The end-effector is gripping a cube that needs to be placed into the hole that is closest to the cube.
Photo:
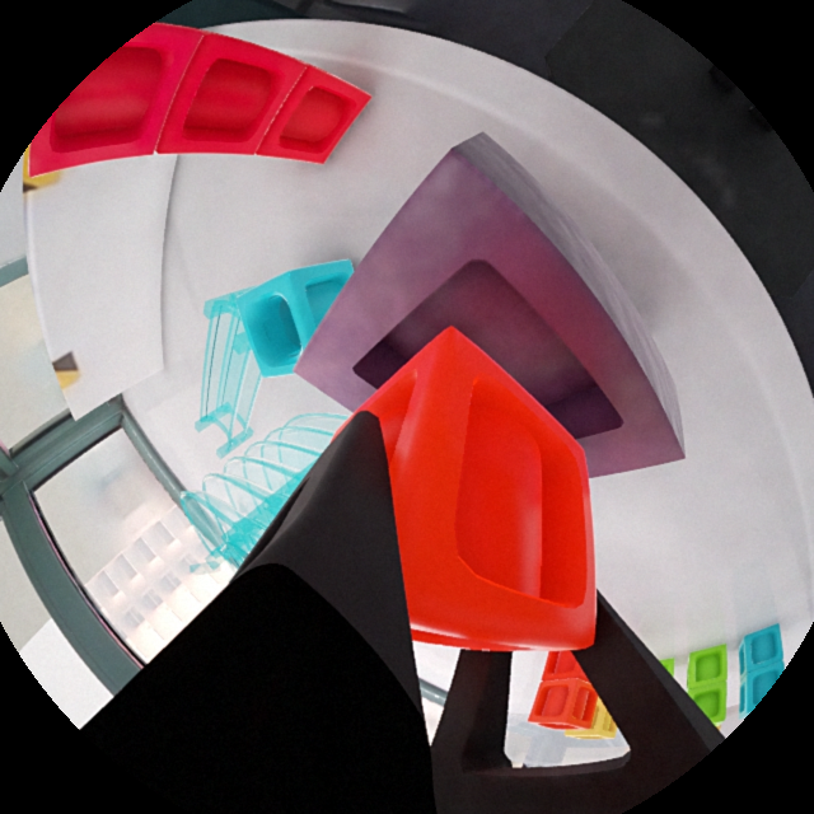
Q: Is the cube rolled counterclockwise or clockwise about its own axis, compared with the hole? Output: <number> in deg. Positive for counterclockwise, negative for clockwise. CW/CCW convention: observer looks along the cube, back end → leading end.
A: 0

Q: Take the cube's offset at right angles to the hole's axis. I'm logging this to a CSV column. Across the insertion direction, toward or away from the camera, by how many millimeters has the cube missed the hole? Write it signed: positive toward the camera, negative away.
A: -8

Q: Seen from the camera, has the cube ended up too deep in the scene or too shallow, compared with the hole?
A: Too deep

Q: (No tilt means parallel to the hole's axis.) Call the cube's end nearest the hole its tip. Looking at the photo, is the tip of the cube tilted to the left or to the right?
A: To the left.

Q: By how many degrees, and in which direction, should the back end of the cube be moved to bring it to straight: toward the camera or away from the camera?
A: 12°, away from the camera

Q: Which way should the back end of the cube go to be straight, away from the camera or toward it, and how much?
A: Away from the camera, 12 degrees.
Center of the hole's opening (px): (480, 394)
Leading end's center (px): (456, 438)
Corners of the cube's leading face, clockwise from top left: (336, 427), (451, 319), (586, 447), (457, 501)
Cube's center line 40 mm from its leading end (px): (423, 614)
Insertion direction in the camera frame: [0.36, -0.79, 0.50]
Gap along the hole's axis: 8 mm
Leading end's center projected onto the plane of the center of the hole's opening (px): (466, 409)
